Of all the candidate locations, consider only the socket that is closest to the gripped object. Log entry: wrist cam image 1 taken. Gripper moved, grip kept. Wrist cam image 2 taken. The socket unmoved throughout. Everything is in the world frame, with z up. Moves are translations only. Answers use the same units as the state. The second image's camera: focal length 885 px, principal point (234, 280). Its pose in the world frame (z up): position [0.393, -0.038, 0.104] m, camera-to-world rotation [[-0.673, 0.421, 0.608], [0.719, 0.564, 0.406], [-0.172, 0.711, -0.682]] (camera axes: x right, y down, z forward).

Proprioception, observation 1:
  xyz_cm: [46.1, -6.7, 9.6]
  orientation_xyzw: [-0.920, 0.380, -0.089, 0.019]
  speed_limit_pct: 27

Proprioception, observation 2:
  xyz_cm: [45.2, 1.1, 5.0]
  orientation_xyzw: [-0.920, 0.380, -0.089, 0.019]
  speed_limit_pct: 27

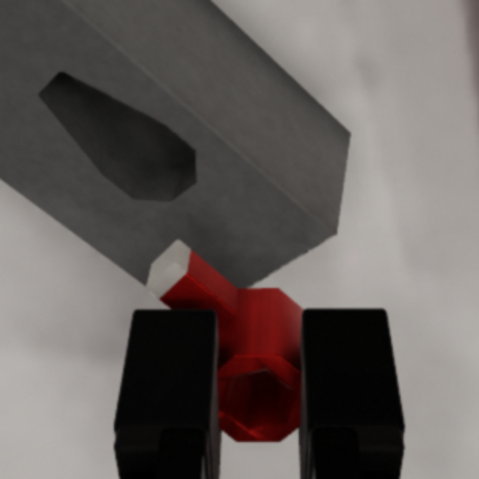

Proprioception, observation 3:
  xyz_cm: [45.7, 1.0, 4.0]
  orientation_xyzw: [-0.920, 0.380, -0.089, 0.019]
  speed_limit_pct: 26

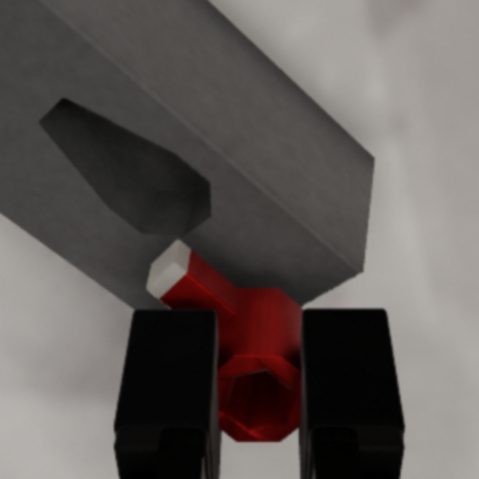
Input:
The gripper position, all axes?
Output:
[45.7, 1.0, 4.0]
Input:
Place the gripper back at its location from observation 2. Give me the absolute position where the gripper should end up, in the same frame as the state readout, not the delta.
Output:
[45.2, 1.1, 5.0]
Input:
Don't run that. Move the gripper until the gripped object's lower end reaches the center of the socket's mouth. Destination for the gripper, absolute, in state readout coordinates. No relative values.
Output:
[45.8, -0.8, 3.1]
